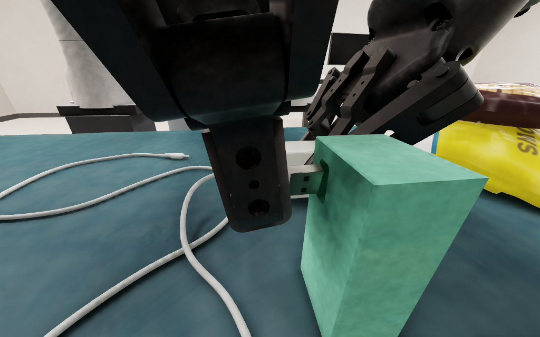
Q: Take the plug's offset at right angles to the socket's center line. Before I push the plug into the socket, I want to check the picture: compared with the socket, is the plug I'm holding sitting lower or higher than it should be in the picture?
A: higher

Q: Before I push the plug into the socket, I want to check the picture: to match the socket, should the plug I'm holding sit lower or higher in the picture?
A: lower

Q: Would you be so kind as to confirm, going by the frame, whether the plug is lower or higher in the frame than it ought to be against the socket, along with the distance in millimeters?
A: Higher, 1 mm

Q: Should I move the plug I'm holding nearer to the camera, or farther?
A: I should move it nearer.

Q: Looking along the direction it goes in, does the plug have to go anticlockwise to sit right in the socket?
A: Yes

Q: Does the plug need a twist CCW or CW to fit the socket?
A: It needs a 15° twist CCW.

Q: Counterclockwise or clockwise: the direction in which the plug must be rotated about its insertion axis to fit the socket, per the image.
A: counterclockwise

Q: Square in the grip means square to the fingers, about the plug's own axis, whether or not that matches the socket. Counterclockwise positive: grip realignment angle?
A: +16°

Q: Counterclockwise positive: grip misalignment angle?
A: -16°

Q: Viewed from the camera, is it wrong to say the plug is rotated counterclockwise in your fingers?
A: Yes
